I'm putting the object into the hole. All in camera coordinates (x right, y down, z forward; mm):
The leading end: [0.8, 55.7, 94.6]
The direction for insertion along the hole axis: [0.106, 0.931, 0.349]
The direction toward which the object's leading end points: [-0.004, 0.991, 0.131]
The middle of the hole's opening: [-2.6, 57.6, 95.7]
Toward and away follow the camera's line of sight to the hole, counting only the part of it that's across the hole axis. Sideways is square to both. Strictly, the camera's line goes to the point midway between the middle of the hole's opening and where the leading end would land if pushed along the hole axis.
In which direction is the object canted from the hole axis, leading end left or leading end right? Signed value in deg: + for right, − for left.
-7.9
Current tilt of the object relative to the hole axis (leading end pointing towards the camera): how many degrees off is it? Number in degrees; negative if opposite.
12.1
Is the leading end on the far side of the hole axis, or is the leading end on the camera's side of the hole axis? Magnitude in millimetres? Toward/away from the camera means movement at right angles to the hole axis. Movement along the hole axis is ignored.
Camera's side, 1 mm
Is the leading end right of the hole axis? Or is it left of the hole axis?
Right
